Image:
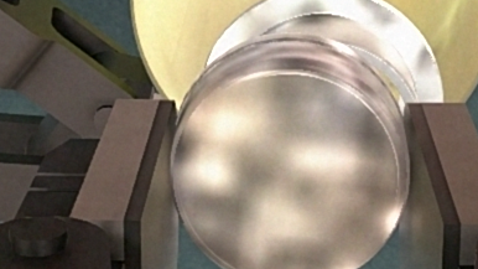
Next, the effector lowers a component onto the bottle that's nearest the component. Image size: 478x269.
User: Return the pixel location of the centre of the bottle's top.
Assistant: (322, 136)

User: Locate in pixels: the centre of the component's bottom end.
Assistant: (289, 144)

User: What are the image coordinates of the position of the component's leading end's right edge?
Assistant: (406, 139)

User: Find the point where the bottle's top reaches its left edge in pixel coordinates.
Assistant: (221, 140)

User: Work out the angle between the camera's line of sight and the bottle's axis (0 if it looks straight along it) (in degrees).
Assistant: 22

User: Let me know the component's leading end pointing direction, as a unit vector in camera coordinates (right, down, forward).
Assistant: [0.03, -0.21, 0.98]

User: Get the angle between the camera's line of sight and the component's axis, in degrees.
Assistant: 18

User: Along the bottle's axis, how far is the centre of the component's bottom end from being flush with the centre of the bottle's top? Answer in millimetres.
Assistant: 3.5 mm

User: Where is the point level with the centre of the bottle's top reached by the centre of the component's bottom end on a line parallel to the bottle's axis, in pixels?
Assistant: (289, 134)

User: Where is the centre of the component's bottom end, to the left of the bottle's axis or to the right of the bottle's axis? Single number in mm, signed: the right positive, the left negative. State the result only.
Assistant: -4.0

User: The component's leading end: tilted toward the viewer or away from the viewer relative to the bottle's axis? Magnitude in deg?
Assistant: 4 deg away

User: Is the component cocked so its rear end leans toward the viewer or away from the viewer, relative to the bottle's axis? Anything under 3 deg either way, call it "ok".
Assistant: Toward

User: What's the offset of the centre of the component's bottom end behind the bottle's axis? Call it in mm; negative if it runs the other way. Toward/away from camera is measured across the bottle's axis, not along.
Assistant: -0.5
